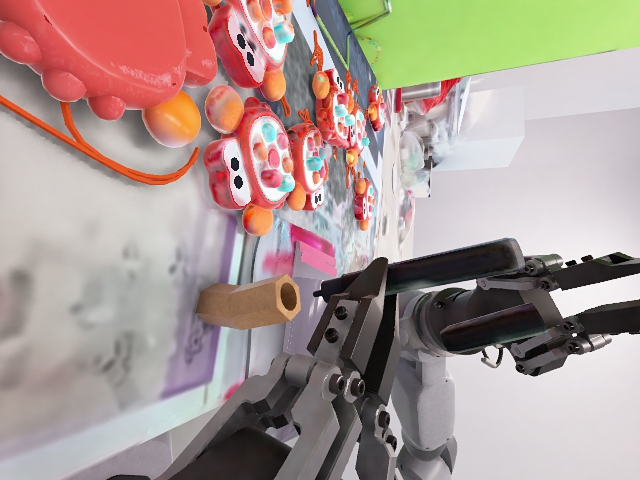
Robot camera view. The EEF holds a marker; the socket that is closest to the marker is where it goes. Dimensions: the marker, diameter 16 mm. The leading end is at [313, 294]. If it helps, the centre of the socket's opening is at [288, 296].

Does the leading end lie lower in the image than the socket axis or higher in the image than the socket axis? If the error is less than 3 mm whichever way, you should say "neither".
neither
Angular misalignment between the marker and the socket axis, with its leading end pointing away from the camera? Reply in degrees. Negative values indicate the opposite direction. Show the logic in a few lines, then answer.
If it were straight, the marker would be seen about 61° from end-on
It's seen about 62° from end-on
Its back end leans 62 - 61 = 1° away from the camera, so its leading end points towards the camera
=> -1
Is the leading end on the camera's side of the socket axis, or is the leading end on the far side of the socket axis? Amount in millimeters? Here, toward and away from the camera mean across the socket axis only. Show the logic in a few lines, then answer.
Leading end at [313, 294], socket at [288, 296]
Gap along the axis ≈ 23.4 mm
Pushed straight in, it lands at [280, 302]
Its miss has a component of 9.7 px towards the camera
Scale that way ≈ 0.91 px/mm
Offset = 9.7 / 0.91 = 10.7 mm
=> camera's side, 10.7 mm
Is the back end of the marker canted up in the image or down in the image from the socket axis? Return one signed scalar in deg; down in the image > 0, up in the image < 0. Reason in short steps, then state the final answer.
Leading end at [313, 294]
50 mm back along its center line: [398, 277]
If it were straight, that would be at [398, 275]
The difference has a component of 1.8 px down in the image
At about 2.03 px/mm, that's 1.8 / 2.03 = 0.9 mm
Its back end leans asin(0.9 / 50) = 1° that way, so its leading end points up in the image
=> +1
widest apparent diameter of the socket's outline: 29 px
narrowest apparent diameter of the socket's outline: 16 px
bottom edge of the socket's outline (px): [291, 310]
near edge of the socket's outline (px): [280, 298]
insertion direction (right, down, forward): [-0.87, 0.27, 0.41]
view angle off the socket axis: 57°
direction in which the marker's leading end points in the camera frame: [-0.87, 0.26, 0.41]
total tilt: 1°
